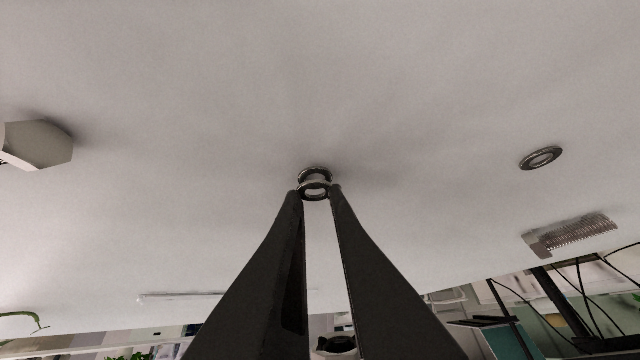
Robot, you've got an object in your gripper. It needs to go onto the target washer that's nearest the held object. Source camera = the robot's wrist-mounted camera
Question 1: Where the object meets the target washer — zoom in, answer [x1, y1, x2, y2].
[270, 140, 370, 240]
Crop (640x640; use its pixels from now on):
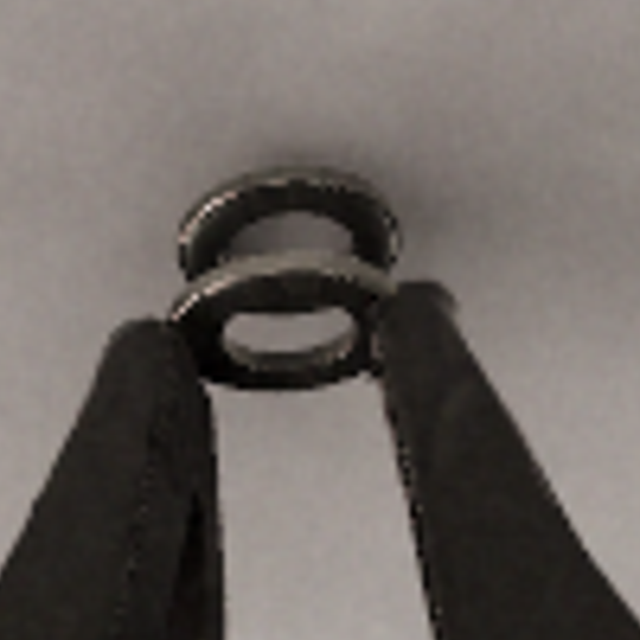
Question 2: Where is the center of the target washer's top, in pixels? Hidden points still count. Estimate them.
[290, 255]
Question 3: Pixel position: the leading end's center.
[287, 317]
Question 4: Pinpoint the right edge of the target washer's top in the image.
[403, 244]
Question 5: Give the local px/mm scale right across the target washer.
11.5
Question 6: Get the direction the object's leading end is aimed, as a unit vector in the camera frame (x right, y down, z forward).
[-0.09, -0.83, 0.56]
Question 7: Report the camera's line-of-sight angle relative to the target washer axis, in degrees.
53°
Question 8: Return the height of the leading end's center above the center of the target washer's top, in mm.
7.8 mm
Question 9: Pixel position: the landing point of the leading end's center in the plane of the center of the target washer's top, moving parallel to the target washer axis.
[280, 242]
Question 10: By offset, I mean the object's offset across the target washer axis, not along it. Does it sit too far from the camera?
No.
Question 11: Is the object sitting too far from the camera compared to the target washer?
No
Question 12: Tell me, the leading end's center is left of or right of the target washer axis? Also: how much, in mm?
Left, 0.8 mm
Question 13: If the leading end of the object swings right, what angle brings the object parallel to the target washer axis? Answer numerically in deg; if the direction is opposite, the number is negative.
0
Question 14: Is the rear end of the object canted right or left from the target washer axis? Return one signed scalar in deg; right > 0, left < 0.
0
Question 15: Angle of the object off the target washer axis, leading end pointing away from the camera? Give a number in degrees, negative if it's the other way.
-3
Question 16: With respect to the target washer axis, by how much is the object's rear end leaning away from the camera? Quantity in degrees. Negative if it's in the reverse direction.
3
